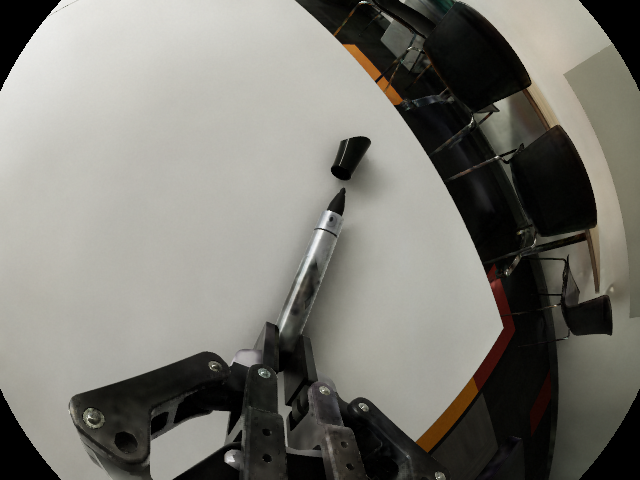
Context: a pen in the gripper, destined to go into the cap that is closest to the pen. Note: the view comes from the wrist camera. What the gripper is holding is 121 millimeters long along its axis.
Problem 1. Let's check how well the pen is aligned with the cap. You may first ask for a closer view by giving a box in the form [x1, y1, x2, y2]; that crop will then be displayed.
[290, 130, 390, 230]
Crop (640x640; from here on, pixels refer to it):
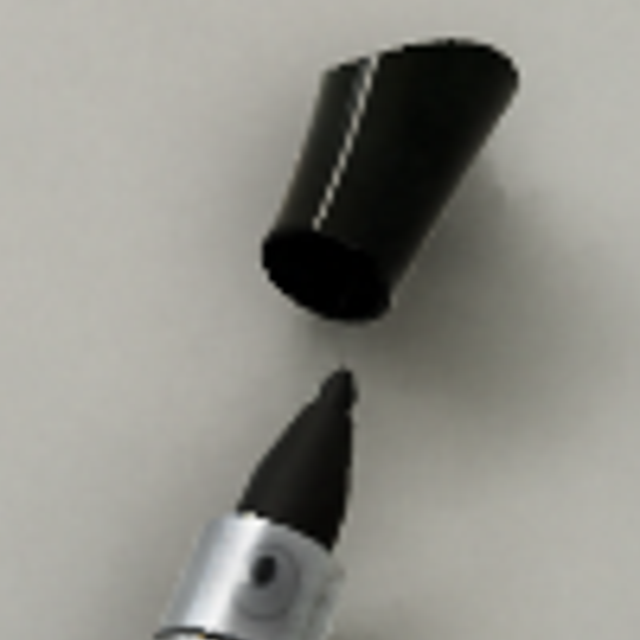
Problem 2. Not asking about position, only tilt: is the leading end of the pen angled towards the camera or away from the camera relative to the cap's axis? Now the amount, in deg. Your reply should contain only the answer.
0°
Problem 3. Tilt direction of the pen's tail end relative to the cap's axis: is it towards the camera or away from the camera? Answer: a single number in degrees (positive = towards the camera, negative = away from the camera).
0
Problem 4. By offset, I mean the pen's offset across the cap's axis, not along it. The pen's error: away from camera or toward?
Toward the camera.
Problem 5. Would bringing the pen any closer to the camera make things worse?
Yes
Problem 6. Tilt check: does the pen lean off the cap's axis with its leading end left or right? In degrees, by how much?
5° left
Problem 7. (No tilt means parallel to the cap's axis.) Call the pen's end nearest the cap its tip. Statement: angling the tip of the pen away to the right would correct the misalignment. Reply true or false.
true
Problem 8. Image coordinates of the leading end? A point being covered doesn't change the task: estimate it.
(347, 369)
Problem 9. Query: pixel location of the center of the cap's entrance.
(325, 275)
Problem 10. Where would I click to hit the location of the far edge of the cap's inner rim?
(309, 306)
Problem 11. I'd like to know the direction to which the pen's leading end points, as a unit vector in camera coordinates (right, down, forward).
[0.35, -0.88, 0.33]
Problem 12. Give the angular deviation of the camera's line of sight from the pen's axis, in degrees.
57
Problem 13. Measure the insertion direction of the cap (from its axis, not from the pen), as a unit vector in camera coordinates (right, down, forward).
[0.43, -0.84, 0.33]
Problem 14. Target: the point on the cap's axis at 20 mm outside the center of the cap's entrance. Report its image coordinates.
(249, 412)
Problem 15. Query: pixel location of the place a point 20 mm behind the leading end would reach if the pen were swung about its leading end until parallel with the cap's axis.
(269, 519)
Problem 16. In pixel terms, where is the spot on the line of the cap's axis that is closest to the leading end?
(284, 350)
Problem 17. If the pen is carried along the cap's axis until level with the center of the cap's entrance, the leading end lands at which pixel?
(386, 293)
